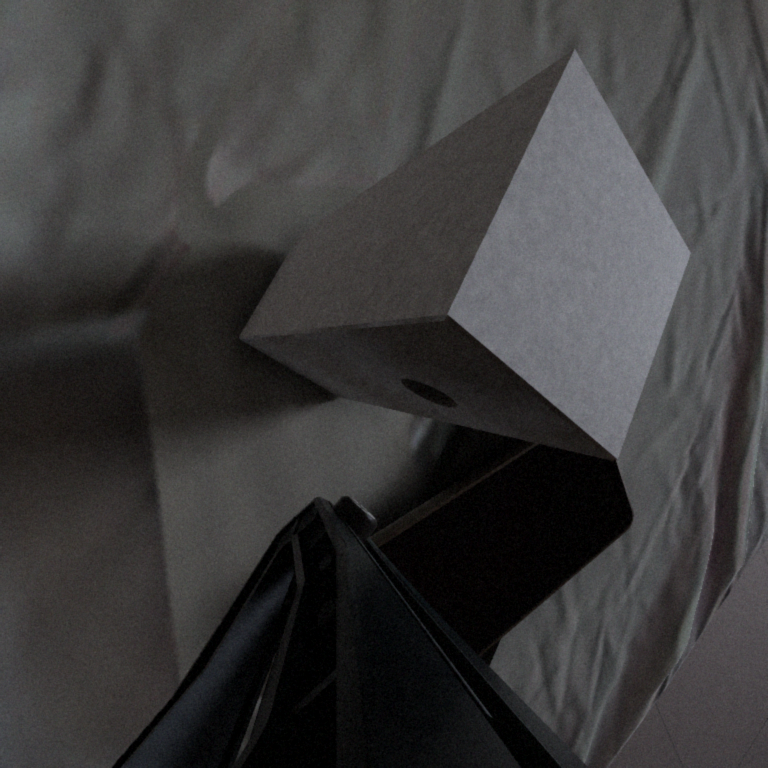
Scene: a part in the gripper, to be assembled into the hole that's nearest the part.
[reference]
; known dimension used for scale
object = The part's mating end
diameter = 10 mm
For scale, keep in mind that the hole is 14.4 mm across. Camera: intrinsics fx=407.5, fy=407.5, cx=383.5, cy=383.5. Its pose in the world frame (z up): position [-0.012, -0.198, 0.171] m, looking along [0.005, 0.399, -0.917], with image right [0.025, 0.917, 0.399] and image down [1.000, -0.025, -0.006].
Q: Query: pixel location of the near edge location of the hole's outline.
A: [432, 387]
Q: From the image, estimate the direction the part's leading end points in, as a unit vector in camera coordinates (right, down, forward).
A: [0.64, -0.74, 0.18]
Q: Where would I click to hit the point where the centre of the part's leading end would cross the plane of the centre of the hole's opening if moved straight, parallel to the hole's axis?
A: [419, 387]
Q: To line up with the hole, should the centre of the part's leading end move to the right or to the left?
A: right
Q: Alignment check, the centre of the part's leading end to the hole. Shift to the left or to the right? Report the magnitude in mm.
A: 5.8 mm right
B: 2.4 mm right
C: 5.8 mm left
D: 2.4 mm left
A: B
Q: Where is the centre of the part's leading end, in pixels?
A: [362, 507]
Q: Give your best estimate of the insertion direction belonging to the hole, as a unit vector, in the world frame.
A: [-0.87, 0.50, 0.00]
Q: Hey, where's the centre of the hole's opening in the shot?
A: [428, 393]
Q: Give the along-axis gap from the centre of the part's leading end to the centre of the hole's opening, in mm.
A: 29.3
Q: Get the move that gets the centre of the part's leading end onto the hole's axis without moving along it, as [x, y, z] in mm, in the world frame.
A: [1.5, 2.7, -0.7]
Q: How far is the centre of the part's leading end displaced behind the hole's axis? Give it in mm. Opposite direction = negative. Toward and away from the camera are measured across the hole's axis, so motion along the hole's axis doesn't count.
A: -2.0
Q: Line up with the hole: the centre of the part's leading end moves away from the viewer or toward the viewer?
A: away
